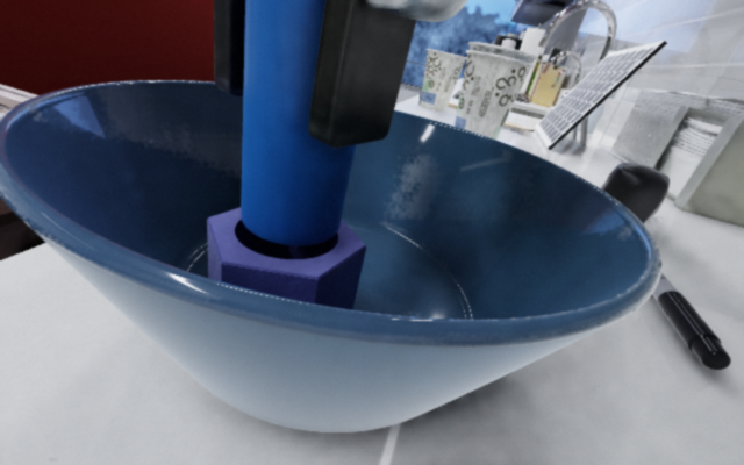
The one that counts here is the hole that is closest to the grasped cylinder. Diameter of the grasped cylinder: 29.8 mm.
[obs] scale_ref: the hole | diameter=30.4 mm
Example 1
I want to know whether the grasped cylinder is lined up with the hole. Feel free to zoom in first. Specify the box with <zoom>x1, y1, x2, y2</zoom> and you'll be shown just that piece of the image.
<zoom>120, 0, 470, 350</zoom>
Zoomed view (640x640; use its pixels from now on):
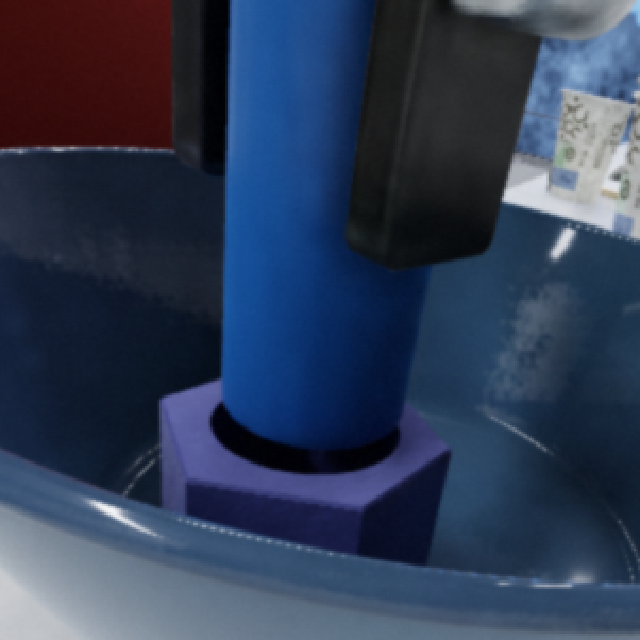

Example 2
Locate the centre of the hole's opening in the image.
(308, 423)

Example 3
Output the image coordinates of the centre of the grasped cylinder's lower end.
(315, 398)

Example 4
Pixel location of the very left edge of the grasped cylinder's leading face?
(222, 388)

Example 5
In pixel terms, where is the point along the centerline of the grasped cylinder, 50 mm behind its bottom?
(352, 69)

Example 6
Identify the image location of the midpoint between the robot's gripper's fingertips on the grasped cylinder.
(329, 207)

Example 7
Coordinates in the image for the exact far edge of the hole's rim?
(313, 383)

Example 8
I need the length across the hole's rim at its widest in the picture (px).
190 px

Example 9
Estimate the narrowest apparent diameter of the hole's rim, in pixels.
91 px

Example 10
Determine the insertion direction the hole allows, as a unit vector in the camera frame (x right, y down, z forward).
[-0.20, 0.87, 0.46]

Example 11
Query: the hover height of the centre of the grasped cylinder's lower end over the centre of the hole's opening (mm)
3 mm

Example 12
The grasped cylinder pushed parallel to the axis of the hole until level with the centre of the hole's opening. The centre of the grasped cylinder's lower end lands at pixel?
(314, 412)

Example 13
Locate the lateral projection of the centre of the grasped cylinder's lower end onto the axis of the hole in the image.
(310, 408)

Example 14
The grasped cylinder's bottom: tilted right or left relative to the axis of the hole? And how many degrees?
0°

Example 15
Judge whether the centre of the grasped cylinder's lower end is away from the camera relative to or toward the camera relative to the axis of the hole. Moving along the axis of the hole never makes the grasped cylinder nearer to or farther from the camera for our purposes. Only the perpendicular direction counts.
away

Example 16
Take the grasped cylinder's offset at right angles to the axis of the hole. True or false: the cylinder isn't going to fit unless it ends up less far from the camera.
True

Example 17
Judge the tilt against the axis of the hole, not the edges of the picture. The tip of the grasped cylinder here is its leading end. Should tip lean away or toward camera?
toward
